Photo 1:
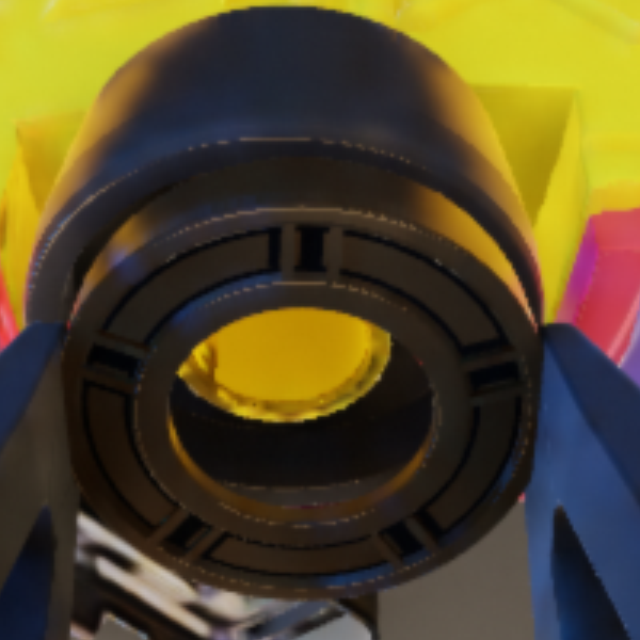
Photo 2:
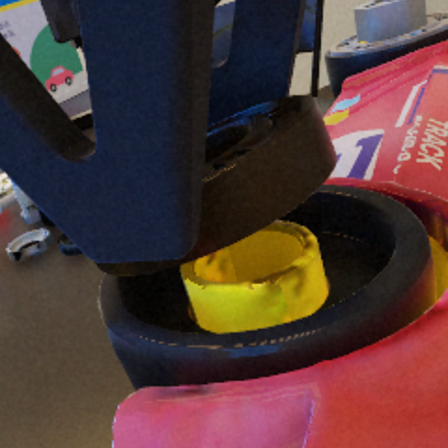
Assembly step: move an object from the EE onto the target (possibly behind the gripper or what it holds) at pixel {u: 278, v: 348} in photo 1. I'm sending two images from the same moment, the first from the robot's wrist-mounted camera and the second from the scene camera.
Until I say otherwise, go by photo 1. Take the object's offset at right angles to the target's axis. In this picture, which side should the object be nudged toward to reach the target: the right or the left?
It should be nudged toward the left.

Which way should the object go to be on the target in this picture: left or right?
left

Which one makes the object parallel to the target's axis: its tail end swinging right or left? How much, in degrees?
Left, 1°

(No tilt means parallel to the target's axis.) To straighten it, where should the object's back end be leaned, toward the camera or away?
It should be leaned away from the camera.

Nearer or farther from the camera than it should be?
nearer

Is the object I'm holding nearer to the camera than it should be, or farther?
It's nearer than it should be.
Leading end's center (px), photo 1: [301, 363]
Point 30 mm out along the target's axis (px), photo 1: [266, 627]
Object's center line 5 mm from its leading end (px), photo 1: [301, 398]
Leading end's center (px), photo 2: [207, 207]
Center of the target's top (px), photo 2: [244, 251]
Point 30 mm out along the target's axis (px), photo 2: [189, 51]
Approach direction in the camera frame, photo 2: [0.34, 0.88, 0.34]
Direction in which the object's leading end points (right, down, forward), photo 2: [0.48, 0.85, 0.20]
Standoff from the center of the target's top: 6.8 mm
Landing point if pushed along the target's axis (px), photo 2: [218, 245]
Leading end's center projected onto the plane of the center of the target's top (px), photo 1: [302, 309]
